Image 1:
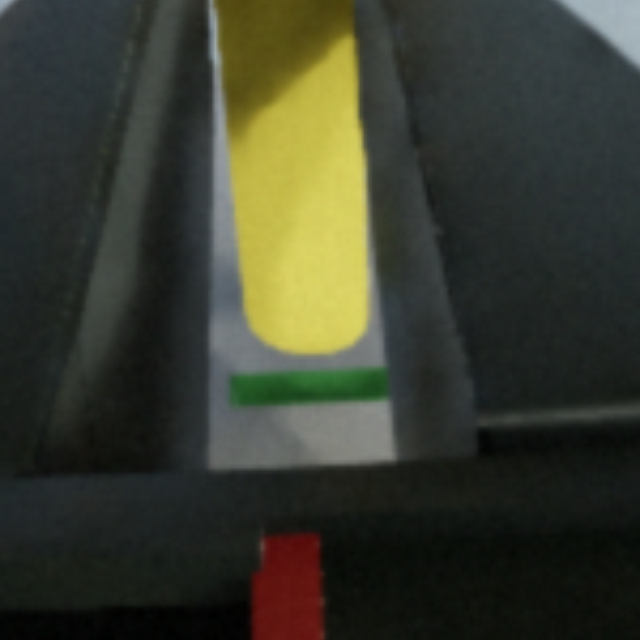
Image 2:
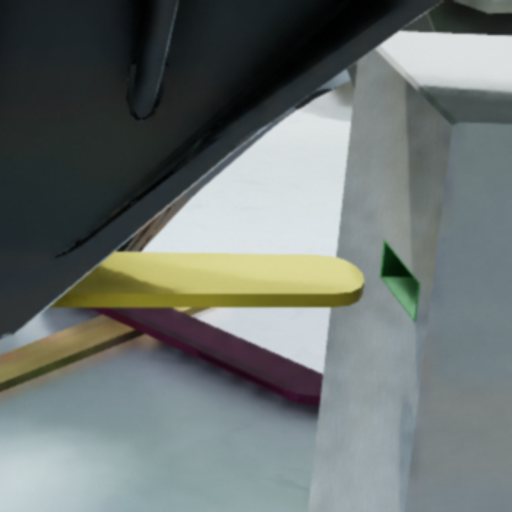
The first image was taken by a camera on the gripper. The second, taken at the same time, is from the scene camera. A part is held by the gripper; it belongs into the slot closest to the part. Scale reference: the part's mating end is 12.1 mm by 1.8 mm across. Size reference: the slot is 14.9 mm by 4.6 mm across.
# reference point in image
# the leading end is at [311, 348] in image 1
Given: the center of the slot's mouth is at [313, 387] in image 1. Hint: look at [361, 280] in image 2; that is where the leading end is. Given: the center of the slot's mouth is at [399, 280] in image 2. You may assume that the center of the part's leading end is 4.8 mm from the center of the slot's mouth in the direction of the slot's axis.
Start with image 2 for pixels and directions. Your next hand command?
Twist the part 4° counterclockwise, as seen from its rear end. Then guide it straight in.
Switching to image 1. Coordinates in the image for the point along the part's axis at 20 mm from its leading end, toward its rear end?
[299, 175]
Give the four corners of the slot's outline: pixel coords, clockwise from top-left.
[237, 375], [387, 368], [390, 398], [237, 405]
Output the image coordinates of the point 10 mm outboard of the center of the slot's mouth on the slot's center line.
[309, 306]
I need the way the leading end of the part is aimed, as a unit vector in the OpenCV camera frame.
[0.05, 0.87, 0.48]
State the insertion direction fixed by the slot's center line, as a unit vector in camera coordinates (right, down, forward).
[0.03, 0.88, 0.48]
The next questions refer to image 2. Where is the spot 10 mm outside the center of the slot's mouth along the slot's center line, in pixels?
[320, 279]
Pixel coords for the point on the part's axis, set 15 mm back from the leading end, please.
[242, 279]
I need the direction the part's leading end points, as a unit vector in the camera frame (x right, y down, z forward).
[0.96, 0.00, 0.29]
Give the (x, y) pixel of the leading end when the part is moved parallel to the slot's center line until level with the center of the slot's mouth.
[399, 280]
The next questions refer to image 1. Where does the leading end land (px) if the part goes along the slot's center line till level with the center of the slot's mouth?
[313, 386]
